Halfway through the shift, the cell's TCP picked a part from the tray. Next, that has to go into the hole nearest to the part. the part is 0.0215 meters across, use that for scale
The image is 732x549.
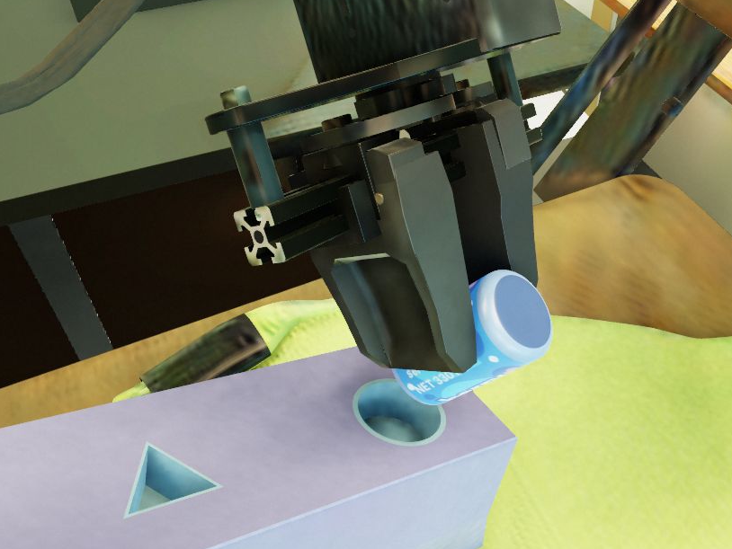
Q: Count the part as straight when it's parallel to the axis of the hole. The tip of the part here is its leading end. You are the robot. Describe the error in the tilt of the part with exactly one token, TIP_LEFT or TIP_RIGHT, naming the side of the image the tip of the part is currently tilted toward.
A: TIP_LEFT
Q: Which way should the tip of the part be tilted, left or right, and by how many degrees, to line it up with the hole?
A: Right, 29 degrees
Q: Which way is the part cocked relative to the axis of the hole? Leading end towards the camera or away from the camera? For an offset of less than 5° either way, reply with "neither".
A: away
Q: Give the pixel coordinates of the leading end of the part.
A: (418, 366)
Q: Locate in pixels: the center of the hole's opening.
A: (399, 410)
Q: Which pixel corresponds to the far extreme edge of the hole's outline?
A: (407, 384)
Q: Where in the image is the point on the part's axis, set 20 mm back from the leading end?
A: (470, 337)
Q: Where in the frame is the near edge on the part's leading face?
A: (403, 396)
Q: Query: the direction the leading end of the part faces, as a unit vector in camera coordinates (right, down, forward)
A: [-0.58, 0.45, 0.68]
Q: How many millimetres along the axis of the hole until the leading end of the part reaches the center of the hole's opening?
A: 16.0 mm
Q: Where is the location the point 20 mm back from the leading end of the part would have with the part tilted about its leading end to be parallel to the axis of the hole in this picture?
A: (437, 300)
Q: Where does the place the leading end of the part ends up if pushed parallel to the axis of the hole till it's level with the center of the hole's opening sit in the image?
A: (404, 413)
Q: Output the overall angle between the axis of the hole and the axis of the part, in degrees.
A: 35
